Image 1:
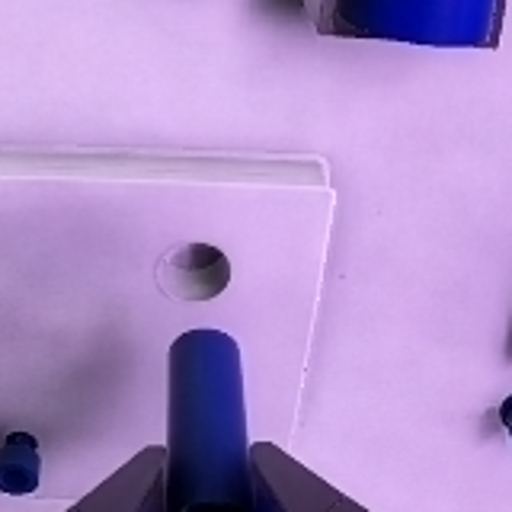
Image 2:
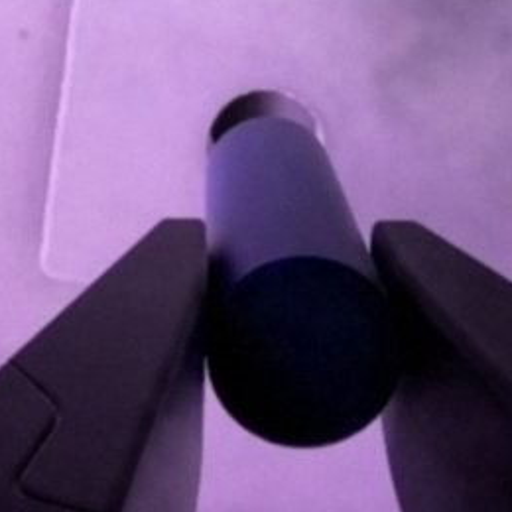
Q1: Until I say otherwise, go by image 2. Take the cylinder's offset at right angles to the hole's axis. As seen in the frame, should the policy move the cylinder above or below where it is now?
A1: Below
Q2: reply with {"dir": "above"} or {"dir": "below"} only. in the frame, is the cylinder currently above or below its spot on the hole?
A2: {"dir": "above"}
